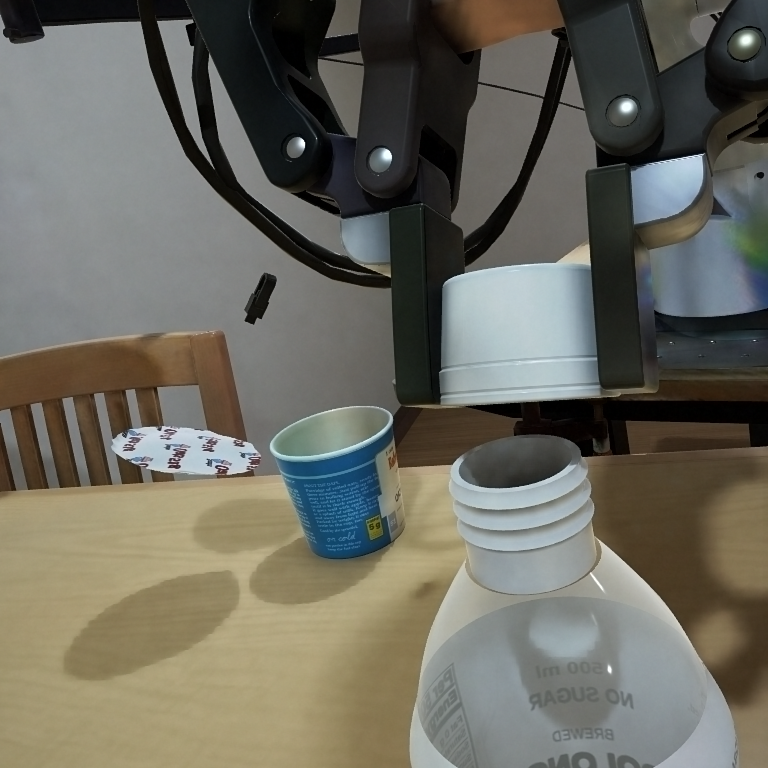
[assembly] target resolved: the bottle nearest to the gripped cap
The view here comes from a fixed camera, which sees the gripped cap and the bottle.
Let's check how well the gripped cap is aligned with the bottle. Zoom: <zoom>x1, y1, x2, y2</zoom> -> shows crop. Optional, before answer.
<zoom>390, 190, 750, 550</zoom>
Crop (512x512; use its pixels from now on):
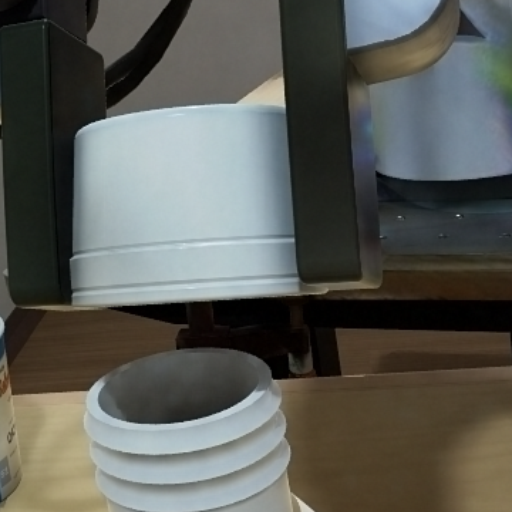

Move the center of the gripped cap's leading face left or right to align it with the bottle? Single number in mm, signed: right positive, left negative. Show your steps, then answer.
Leading end at (197, 301), bottle at (177, 386)
Gap along the axis ≈ 11.9 mm
Pushed straight on, it lands at (212, 383)
Its miss has a component of 35.2 px right
Scale that way ≈ 7.55 px/mm
Offset = 35.2 / 7.55 = 4.7 mm
Answer: -4.7

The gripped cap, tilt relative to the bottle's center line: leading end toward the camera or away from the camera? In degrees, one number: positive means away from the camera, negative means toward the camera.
-20

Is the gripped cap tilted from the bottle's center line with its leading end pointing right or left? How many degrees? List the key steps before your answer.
Leading end at (197, 301)
20 mm back along its center line: (187, 148)
If it were straight, that would be at (171, 153)
The difference has a component of 18.0 px right
At about 7.94 px/mm, that's 18.0 / 7.94 = 2.3 mm
Its back end leans asin(2.3 / 20) = 7° that way, so its leading end points left
Answer: 7° left

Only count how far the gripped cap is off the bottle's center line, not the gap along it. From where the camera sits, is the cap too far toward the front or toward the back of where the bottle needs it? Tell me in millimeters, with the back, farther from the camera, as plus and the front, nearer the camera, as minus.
-0.9 mm

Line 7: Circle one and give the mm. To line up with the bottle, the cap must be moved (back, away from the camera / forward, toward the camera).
Back, away from the camera, 0.9 mm

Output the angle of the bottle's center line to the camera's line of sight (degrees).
65

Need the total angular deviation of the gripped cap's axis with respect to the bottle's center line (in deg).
21
